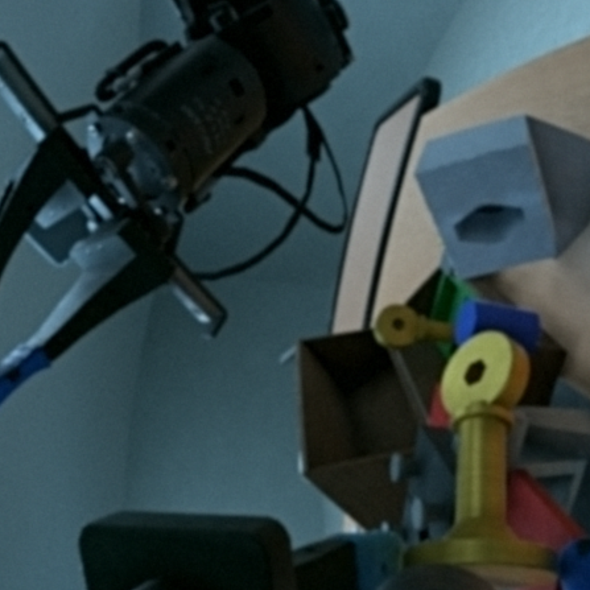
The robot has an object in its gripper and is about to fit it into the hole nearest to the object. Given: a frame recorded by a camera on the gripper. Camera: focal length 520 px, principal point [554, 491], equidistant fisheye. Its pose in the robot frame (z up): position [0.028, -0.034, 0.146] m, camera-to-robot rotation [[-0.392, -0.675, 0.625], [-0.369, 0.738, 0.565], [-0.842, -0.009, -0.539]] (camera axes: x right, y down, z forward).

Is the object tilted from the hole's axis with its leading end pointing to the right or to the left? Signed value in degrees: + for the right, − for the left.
1
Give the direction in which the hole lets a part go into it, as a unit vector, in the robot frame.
[0.93, -0.29, -0.22]
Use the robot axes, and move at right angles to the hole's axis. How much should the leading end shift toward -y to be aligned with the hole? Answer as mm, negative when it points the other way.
0
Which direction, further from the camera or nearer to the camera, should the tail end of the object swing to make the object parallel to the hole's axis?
nearer
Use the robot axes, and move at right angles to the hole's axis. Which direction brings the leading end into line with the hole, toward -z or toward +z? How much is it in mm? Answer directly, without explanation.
0 mm
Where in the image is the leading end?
[485, 340]
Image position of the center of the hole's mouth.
[490, 224]
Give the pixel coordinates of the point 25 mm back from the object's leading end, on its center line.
[482, 411]
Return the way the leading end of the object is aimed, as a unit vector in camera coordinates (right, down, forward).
[-0.04, -0.94, 0.33]
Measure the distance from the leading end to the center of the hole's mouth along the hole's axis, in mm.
76
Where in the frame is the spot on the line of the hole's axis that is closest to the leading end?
[486, 340]
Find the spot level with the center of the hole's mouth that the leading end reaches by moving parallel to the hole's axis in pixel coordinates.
[488, 224]
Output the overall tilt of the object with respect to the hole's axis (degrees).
13
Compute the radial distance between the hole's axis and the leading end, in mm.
0
